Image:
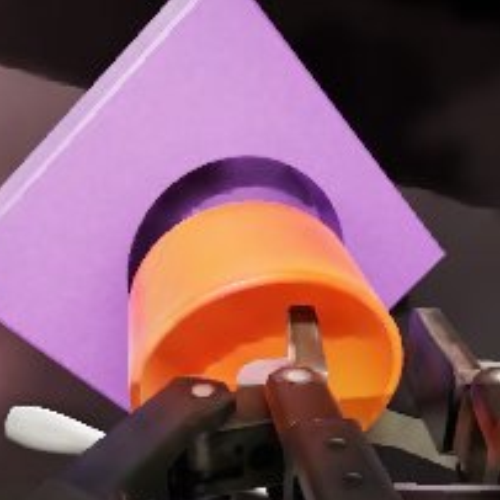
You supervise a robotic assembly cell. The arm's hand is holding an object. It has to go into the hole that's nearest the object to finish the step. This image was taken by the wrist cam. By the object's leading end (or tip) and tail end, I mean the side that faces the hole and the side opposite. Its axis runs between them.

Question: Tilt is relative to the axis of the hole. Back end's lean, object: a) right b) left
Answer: b

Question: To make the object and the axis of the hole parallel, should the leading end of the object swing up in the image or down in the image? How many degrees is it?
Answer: 14° down

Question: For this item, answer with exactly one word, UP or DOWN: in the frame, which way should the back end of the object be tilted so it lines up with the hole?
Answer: UP

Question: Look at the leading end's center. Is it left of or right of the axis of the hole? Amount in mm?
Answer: 2 mm left

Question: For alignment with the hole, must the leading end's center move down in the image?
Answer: no

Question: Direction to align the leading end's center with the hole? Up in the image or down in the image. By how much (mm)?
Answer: 4 mm up

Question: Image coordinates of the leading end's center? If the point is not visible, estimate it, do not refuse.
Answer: [241, 299]

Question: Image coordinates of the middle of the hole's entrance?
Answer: [241, 273]

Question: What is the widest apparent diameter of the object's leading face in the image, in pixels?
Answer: 222

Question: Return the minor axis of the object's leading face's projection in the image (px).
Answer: 176

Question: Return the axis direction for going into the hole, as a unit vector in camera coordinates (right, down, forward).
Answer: [-0.31, -0.42, 0.85]

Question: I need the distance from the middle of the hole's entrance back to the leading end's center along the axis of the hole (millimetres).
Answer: 8

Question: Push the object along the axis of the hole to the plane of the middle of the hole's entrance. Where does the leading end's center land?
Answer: [233, 289]
